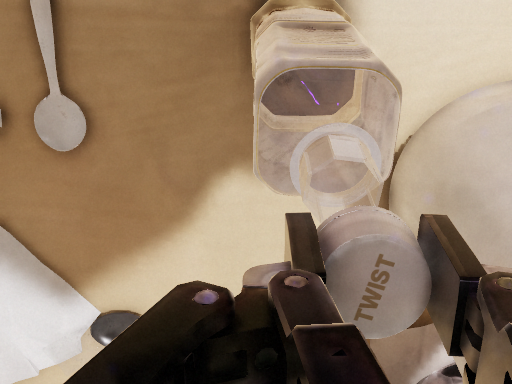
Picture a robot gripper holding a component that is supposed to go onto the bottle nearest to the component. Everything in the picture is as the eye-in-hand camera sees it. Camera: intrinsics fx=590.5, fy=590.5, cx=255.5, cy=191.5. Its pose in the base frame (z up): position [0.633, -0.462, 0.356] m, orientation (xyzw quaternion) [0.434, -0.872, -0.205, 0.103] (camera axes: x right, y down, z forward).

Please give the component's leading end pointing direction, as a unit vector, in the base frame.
[-0.15, 0.10, -0.98]
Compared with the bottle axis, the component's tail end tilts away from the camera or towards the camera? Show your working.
If it were straight, the component would be seen about 34° from end-on
It's seen about 24° from end-on
Its tail end leans 34 - 24 = 10° towards the camera, so its leading end points away from the camera
Answer: Towards
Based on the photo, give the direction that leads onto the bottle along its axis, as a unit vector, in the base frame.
[0.00, 0.00, -1.00]
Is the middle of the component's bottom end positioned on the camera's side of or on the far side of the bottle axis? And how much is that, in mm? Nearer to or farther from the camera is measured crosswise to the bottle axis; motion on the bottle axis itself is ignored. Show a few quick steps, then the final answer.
Leading end at [361, 257], bottle at [342, 192]
Gap along the axis ≈ 26.6 mm
Pushed straight on, it lands at [348, 213]
Its miss has a component of 22.2 px away from the camera
Scale that way ≈ 2.68 px/mm
Offset = 22.2 / 2.68 = 8.3 mm
Answer: Far side, 8.3 mm
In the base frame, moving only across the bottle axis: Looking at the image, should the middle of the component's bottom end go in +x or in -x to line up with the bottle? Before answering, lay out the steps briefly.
Move right ≈ 0.2 mm, along [-0.32, -0.95, 0.00]
Move away from the camera ≈ -8.3 mm, along [-0.95, 0.32, 0.00]
x: 0.2 × -0.32 + -8.3 × -0.95 = 7.8 mm
Answer: +x
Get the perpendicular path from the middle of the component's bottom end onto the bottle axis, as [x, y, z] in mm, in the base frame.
[7.8, -2.8, 0.0]
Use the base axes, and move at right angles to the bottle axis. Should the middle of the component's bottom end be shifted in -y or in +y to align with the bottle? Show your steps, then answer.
Move right ≈ 0.2 mm, along [-0.32, -0.95, 0.00]
Move away from the camera ≈ -8.3 mm, along [-0.95, 0.32, 0.00]
y: 0.2 × -0.95 + -8.3 × 0.32 = -2.8 mm
Answer: -y
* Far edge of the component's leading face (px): [376, 305]
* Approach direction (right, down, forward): [0.00, -0.45, 0.90]
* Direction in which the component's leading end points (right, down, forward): [0.01, -0.28, 0.96]
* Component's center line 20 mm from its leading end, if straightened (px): [374, 299]
